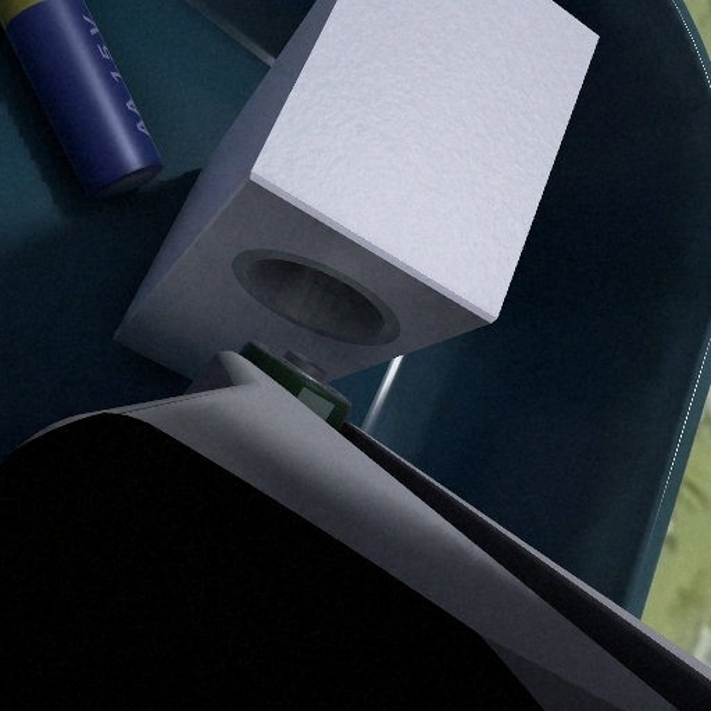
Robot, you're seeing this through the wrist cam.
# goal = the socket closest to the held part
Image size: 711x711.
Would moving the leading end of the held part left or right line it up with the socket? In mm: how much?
left, 2.0 mm

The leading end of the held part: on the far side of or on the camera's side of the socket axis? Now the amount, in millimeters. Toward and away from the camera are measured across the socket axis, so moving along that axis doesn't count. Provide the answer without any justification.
far side, 0.4 mm

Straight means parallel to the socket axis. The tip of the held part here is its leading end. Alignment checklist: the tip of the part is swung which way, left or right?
right

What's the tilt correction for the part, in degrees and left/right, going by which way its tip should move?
9° left

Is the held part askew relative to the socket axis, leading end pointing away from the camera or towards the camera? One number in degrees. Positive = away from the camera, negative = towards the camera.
-20

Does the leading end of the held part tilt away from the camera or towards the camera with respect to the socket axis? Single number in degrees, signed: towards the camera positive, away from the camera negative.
20
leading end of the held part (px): (309, 360)
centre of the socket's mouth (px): (315, 300)
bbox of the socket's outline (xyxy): [247, 259, 384, 338]
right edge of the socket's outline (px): (383, 331)
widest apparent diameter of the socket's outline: 149 px
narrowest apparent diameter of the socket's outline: 54 px
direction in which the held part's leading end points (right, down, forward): [0.54, -0.84, -0.01]
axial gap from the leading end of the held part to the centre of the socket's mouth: 6.6 mm
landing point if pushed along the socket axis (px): (331, 309)
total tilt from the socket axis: 22 deg
